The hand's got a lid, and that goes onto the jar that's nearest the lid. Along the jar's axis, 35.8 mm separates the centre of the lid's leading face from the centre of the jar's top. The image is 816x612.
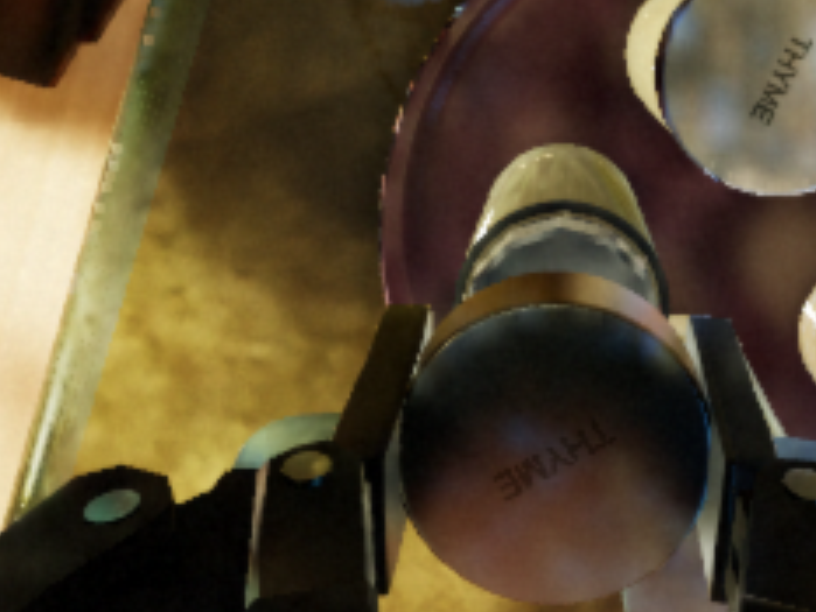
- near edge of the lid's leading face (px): (556, 269)
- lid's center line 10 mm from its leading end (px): (553, 446)
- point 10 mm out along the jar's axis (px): (562, 347)
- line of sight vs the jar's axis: 20 deg
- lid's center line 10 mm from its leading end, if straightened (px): (555, 445)
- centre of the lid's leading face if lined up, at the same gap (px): (562, 412)
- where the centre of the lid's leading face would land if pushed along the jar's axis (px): (556, 326)
